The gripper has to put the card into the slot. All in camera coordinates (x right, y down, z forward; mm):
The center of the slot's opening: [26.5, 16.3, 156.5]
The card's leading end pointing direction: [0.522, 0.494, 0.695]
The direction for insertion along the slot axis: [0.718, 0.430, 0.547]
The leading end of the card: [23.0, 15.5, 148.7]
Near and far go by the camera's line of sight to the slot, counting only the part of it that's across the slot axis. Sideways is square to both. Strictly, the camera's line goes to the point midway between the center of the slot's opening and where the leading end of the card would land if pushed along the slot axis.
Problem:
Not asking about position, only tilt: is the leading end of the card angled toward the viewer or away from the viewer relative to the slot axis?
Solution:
Away

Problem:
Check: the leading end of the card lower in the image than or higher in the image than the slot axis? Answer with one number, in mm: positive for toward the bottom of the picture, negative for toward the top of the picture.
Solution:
1.2

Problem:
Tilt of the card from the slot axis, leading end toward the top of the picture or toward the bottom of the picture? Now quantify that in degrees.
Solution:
9° down

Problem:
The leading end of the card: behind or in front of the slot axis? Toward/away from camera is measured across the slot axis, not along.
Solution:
In front
